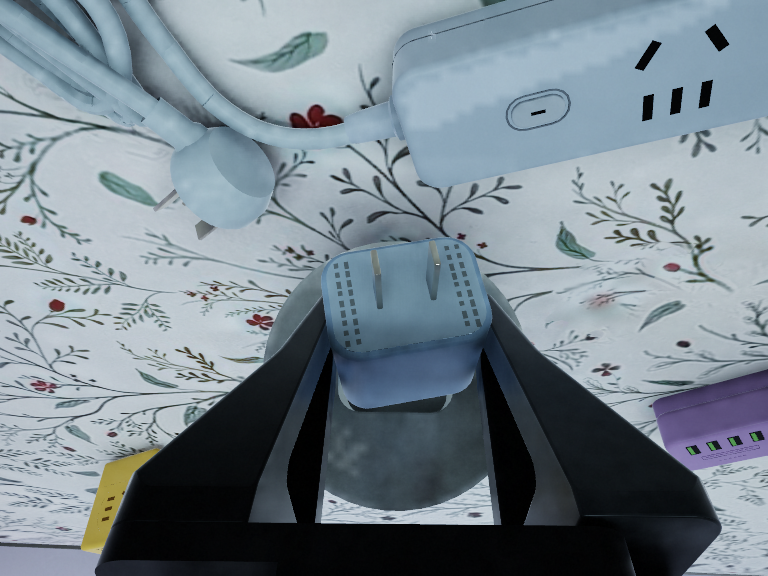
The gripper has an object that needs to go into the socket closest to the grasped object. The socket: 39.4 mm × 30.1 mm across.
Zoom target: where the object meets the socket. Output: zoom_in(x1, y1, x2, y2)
zoom_in(240, 220, 520, 500)
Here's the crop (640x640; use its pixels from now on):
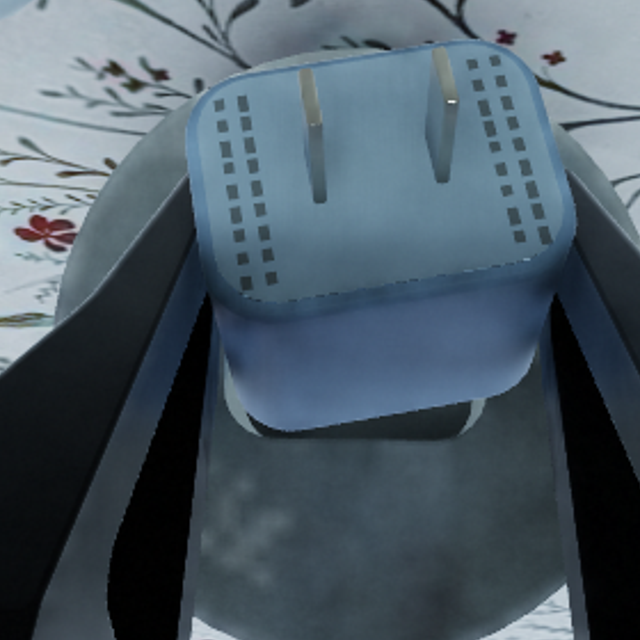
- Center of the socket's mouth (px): (355, 337)
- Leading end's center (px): (373, 310)
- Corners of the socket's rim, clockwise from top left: (229, 238), (484, 240), (487, 441), (222, 437)
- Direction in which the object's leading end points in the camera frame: [0.02, 0.49, 0.87]
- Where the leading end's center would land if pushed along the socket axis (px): (373, 334)
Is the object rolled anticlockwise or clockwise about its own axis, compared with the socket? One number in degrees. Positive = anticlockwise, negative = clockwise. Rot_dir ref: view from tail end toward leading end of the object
11
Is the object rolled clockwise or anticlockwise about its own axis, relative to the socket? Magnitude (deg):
11 degrees anticlockwise
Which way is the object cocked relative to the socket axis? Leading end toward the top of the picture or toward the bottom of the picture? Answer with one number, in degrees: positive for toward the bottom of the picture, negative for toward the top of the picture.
14
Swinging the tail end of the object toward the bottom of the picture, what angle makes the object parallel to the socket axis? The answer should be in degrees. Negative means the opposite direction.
14
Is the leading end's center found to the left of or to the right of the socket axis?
Right
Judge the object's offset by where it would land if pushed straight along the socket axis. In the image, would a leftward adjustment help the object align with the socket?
Yes
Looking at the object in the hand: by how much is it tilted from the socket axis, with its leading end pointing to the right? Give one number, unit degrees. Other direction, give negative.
-1
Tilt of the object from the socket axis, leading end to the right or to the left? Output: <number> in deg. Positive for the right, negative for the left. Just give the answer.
-1
